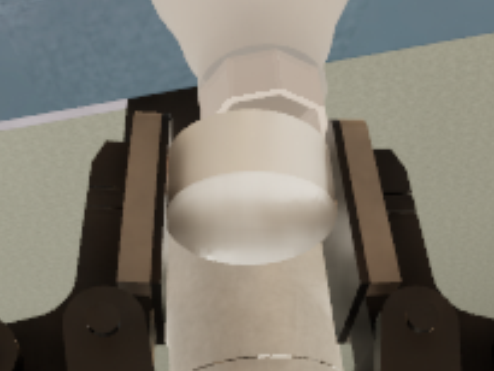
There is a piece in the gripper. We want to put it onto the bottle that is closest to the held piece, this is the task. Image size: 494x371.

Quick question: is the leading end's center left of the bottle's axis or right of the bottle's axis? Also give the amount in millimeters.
4 mm left
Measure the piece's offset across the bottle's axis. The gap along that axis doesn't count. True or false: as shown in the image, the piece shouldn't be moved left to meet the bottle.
True
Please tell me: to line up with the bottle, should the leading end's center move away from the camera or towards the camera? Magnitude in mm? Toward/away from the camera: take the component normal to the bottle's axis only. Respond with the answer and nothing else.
2 mm towards
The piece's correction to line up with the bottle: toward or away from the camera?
Toward
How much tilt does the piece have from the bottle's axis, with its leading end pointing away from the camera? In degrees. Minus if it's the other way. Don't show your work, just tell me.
-3
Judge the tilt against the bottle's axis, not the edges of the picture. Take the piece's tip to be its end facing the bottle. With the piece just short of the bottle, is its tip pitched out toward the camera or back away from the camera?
Out toward the camera
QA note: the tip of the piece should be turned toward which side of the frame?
Left
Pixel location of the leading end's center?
(248, 162)
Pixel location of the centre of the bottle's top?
(266, 136)
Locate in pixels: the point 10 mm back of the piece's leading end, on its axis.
(250, 207)
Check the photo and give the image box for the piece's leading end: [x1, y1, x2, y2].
[167, 109, 329, 207]
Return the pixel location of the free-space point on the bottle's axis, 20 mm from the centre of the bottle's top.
(276, 222)
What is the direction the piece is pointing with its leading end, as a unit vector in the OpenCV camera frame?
[-0.11, -0.71, 0.70]
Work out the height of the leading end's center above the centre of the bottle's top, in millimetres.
4
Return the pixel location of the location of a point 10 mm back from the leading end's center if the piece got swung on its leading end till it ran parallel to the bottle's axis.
(252, 205)
